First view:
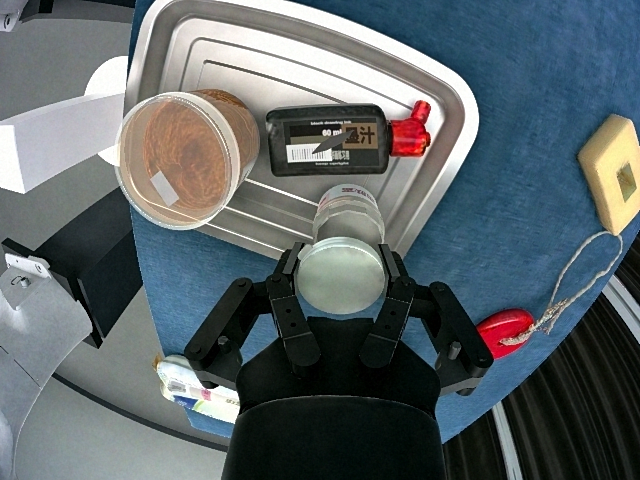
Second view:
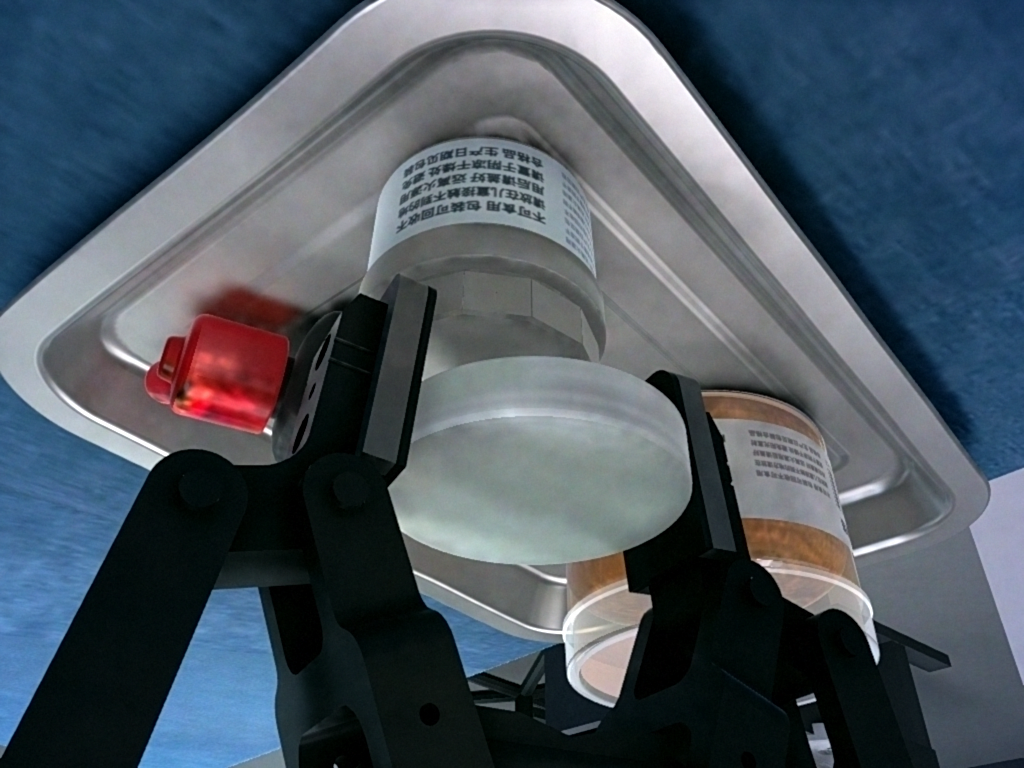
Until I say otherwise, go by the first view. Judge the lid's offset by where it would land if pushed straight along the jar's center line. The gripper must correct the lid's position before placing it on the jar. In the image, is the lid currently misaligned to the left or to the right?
To the left
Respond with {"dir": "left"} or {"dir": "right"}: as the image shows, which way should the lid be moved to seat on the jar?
{"dir": "right"}
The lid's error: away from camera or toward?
Away from the camera.
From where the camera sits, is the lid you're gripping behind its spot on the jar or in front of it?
Behind
